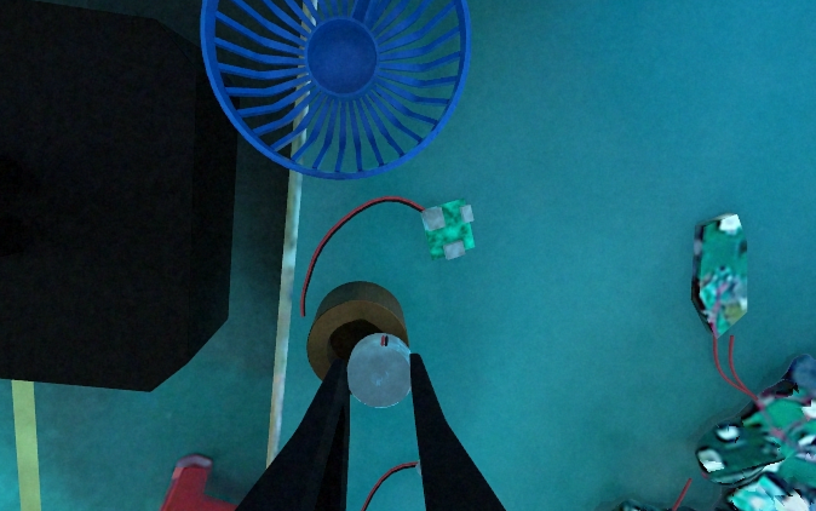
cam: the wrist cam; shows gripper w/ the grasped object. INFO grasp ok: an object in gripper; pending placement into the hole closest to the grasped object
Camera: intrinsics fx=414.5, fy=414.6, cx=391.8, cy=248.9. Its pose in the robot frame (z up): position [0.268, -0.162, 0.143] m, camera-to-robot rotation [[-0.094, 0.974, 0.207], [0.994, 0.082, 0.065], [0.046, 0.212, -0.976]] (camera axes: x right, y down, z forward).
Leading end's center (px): (381, 363)
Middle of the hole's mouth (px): (358, 349)
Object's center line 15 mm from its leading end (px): (379, 380)
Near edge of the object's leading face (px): (382, 332)
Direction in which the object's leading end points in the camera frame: [0.02, -0.12, 0.99]
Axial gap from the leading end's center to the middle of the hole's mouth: 6.2 mm
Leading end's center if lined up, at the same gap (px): (357, 356)
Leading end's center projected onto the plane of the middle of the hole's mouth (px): (380, 355)
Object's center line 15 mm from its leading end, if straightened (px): (382, 384)

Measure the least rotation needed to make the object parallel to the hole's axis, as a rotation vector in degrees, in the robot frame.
[-4, 5, 0]

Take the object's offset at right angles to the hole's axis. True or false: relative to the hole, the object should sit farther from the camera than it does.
False

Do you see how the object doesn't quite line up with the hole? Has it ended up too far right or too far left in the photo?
It's ended up too far right.

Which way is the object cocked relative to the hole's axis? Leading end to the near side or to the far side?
Far side

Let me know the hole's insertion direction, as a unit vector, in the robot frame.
[0.00, 0.00, -1.00]

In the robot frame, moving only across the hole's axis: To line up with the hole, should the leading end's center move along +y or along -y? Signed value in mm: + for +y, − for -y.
-9.1

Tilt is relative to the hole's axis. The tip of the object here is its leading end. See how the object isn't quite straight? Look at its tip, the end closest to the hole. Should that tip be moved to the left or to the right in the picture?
Left

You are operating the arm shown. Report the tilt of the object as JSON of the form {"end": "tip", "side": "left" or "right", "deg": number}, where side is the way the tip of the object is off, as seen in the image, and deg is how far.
{"end": "tip", "side": "right", "deg": 3.7}
